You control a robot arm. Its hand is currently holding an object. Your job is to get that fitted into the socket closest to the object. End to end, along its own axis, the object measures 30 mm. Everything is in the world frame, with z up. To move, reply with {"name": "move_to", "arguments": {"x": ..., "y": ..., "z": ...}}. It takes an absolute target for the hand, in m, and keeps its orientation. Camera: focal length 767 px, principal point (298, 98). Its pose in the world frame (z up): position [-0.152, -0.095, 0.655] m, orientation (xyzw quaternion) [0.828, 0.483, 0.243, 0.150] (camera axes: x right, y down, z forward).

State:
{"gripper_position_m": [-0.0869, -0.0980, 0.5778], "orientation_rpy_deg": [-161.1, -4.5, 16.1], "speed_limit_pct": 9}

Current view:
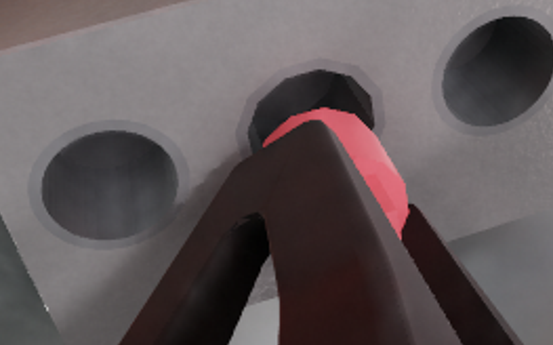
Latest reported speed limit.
9%
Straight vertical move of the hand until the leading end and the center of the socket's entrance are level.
{"name": "move_to", "arguments": {"x": -0.0869, "y": -0.0980, "z": 0.5758}}
